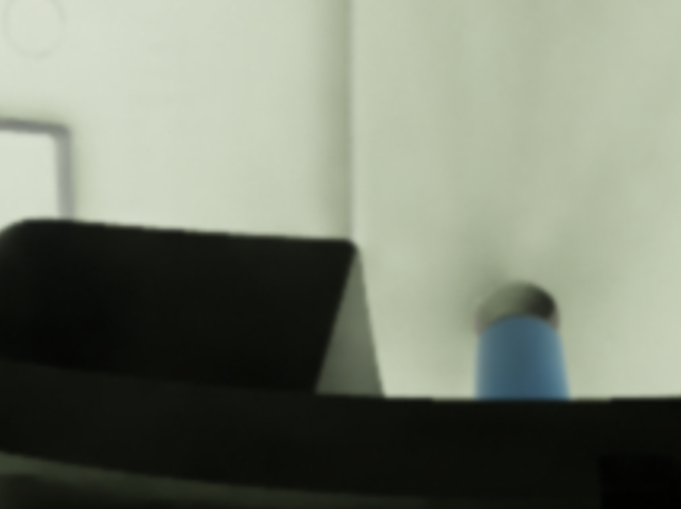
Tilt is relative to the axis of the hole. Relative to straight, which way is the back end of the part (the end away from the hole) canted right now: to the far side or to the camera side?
Far side
